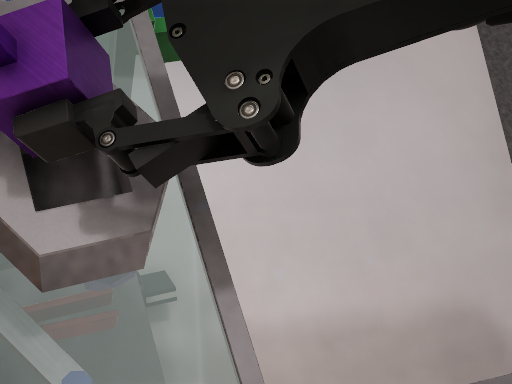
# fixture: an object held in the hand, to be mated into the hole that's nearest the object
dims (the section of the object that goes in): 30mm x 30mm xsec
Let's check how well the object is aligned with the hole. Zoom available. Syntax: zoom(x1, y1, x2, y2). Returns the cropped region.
zoom(0, 0, 280, 280)
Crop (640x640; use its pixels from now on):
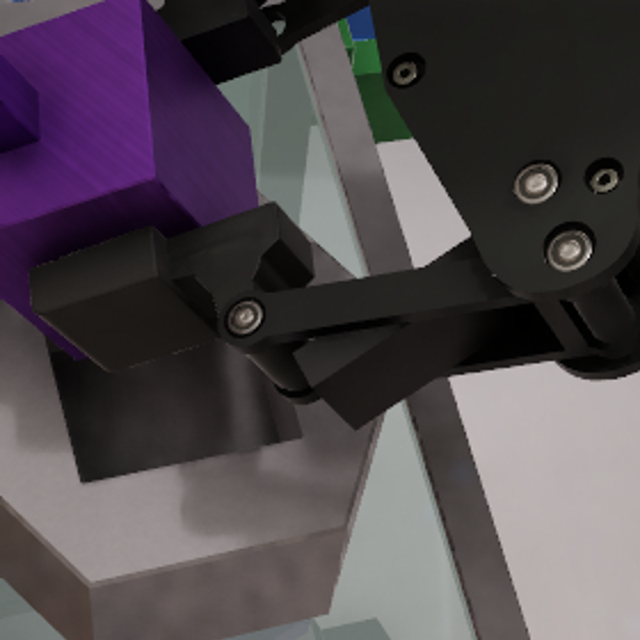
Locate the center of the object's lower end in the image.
(164, 242)
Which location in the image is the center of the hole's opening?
(168, 364)
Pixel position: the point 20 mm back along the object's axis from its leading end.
(94, 171)
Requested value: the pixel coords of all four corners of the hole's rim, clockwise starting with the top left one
(33, 292), (248, 254), (303, 438), (80, 484)
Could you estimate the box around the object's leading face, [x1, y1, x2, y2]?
[65, 127, 270, 362]
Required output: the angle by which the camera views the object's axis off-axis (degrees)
41
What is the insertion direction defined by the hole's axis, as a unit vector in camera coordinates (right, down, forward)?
[-0.20, 0.45, 0.87]
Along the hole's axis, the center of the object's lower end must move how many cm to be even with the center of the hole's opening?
1.14 cm
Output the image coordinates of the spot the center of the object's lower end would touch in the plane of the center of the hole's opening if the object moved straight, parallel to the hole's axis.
(164, 284)
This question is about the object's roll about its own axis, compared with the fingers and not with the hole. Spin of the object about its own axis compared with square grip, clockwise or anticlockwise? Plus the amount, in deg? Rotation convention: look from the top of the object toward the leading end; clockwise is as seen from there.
1° clockwise
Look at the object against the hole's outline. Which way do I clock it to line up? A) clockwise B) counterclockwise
B
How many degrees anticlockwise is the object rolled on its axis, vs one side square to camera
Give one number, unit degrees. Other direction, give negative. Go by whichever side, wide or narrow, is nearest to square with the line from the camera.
-32
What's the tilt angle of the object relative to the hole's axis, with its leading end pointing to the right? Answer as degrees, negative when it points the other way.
27
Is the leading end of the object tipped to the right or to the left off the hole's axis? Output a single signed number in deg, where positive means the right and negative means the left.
27
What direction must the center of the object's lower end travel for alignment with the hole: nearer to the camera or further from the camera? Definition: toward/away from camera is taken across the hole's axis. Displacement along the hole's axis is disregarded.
nearer
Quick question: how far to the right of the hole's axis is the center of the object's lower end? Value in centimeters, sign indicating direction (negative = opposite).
-0.06
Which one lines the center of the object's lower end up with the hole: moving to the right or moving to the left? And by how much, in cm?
0.06 cm right
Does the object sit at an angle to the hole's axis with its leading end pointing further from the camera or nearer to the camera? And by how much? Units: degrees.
1° further
